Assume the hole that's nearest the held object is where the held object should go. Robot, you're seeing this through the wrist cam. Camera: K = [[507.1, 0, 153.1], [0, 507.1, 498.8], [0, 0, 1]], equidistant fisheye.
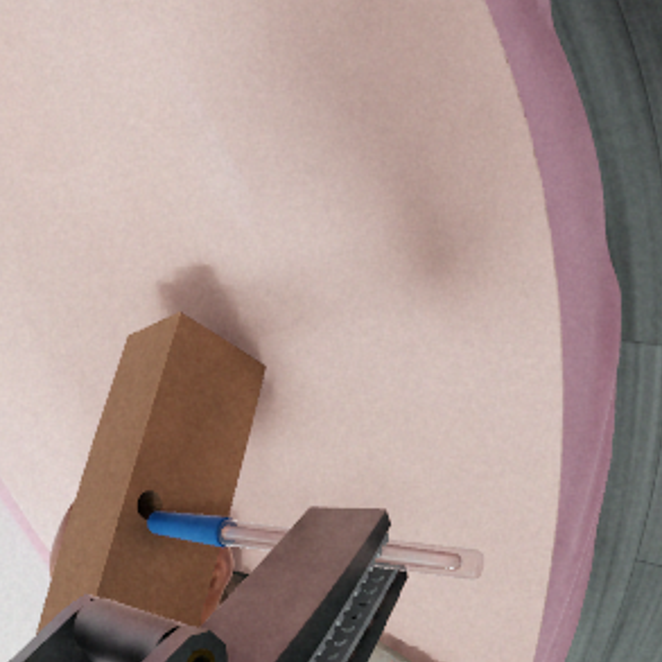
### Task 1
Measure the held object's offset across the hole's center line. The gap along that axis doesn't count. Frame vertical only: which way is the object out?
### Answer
Toward the bottom
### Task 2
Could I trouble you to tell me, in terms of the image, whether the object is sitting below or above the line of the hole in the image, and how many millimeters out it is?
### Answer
Below, 6 mm
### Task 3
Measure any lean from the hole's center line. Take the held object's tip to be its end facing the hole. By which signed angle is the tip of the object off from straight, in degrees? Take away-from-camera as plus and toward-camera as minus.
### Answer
-2°
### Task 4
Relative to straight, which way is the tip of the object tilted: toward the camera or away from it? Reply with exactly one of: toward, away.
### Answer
toward
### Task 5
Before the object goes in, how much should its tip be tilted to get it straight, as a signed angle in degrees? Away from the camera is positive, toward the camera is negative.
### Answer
+2°
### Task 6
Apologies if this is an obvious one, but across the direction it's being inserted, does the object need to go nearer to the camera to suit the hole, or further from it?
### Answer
nearer
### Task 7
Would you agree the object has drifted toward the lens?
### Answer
No
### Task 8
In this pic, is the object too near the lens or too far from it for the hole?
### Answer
Too far
